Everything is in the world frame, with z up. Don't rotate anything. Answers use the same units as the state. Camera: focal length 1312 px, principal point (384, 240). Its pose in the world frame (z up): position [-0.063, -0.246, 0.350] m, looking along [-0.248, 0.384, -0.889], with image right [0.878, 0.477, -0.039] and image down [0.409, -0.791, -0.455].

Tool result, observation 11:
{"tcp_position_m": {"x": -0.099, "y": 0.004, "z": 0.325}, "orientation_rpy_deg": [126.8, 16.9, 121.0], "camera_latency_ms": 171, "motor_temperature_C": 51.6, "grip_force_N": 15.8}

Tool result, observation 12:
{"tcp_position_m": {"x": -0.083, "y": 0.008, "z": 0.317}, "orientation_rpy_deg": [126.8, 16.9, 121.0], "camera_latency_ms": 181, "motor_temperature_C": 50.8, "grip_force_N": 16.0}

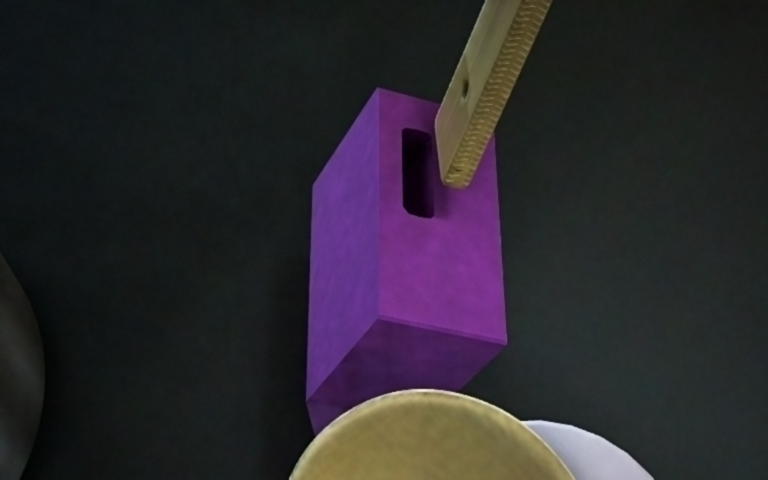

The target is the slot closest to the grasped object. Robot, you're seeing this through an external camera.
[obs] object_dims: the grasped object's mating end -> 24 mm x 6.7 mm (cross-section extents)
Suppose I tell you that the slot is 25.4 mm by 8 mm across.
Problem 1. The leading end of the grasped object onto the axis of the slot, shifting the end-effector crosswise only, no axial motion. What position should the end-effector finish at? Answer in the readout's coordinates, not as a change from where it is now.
{"x": -0.086, "y": 0.007, "z": 0.319}
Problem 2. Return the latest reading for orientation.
[126.8, 16.9, 121.0]
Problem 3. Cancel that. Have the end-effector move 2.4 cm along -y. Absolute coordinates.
{"x": -0.083, "y": -0.016, "z": 0.317}
